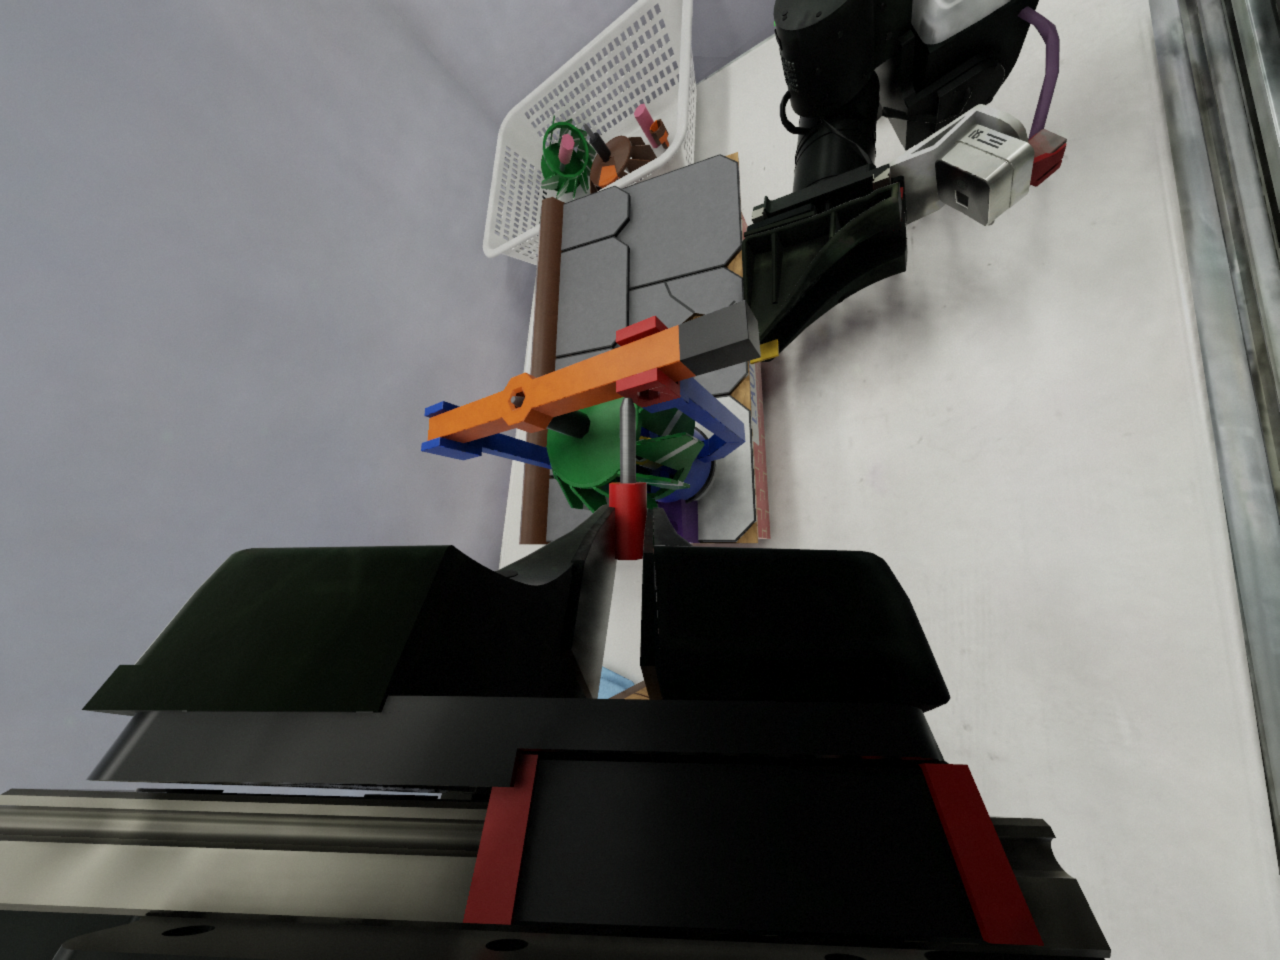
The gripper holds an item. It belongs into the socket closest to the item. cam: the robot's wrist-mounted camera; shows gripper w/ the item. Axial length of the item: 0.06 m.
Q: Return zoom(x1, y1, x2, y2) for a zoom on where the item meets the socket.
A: zoom(580, 370, 680, 470)
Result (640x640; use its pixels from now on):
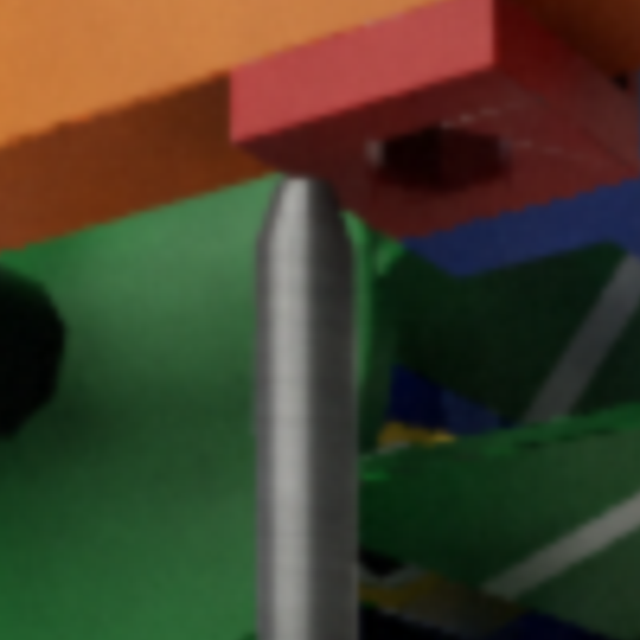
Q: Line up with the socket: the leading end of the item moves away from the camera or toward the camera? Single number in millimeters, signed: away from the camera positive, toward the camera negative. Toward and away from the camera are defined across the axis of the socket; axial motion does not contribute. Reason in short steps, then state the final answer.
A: Leading end at [304, 179], socket at [438, 161]
Gap along the axis ≈ 1.5 mm
Pushed straight in, it lands at [303, 155]
Its miss has a component of 7.7 px toward the camera
Scale that way ≈ 7.01 px/mm
Offset = 7.7 / 7.01 = 1.1 mm
Final answer: 1.1
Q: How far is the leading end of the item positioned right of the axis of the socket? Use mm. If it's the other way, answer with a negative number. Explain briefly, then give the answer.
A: Leading end at [304, 179], socket at [438, 161]
Gap along the axis ≈ 1.5 mm
Pushed straight in, it lands at [303, 155]
Its miss has a component of 134.9 px left
Scale that way ≈ 16.88 px/mm
Offset = 134.9 / 16.88 = 8.0 mm
Final answer: -8.0
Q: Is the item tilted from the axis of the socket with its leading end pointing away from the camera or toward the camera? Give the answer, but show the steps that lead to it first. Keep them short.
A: If it were straight, the item would be seen about 67° from end-on
It's seen about 80° from end-on
Its back end leans 80 - 67 = 13° away from the camera, so its leading end points toward the camera
Final answer: Toward
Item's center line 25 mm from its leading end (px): [307, 604]
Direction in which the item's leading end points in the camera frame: [-0.01, -1.00, -0.04]
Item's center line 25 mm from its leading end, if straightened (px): [309, 592]
